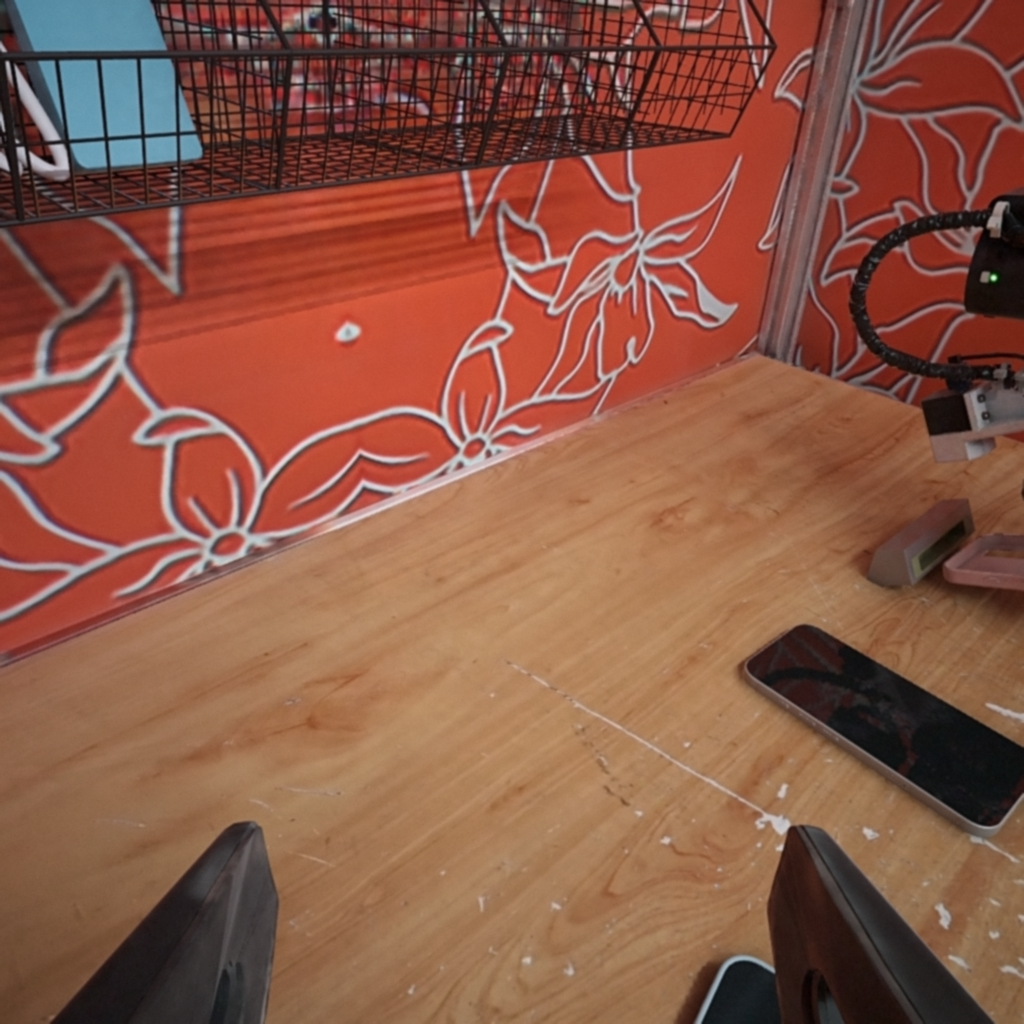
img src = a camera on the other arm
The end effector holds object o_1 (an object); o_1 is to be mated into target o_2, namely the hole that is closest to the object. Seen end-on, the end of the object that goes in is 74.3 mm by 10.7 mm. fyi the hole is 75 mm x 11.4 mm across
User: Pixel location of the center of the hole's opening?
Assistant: (943, 544)

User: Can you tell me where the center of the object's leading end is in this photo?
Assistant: (960, 556)

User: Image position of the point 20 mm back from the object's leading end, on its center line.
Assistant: (991, 558)

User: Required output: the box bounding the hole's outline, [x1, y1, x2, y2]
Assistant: [917, 519, 966, 572]

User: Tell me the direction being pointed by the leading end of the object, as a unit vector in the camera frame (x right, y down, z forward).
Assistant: [-0.61, -0.04, 0.79]

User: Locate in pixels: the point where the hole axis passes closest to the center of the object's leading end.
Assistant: (956, 544)

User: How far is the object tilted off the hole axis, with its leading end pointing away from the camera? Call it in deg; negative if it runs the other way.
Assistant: -0.4

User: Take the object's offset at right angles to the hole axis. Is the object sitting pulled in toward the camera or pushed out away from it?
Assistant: Pushed out away from the camera, 5.2 mm.

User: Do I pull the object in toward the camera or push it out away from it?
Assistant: Pull it in toward the camera, 5.2 mm.

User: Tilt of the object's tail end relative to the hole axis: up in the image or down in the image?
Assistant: down

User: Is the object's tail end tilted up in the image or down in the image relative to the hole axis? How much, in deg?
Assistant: 5.5° down
